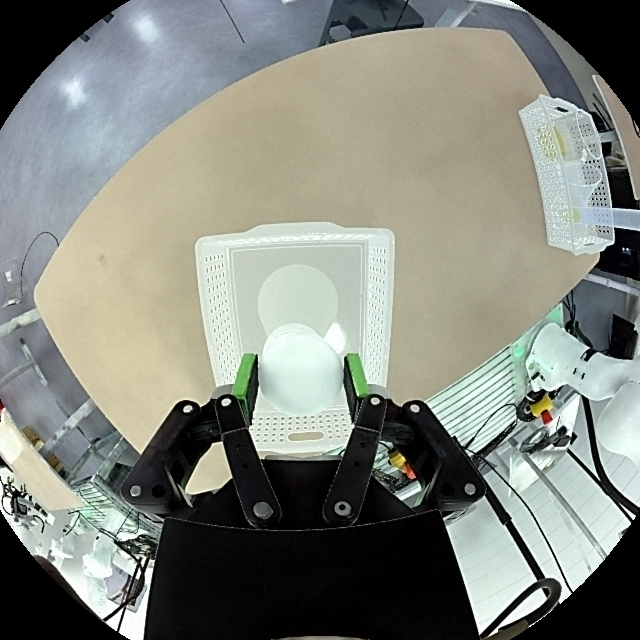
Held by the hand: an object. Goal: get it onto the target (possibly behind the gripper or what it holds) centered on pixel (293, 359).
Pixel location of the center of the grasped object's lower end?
[300, 372]
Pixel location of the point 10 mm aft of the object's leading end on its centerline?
[300, 375]
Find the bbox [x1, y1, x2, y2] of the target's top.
[262, 329, 325, 386]
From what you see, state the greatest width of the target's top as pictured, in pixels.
64 px
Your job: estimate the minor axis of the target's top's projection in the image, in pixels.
57 px
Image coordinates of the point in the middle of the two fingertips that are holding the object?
[300, 364]
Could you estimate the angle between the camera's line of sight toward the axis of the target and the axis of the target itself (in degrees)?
27°
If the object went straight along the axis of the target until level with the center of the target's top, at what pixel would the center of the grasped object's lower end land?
[300, 360]
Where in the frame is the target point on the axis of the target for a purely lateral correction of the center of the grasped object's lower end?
[293, 371]
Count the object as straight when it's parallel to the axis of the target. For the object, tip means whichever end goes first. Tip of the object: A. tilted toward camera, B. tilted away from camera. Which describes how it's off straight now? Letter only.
B
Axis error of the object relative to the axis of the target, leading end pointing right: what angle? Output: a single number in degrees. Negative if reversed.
1
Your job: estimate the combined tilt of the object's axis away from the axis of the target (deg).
18°
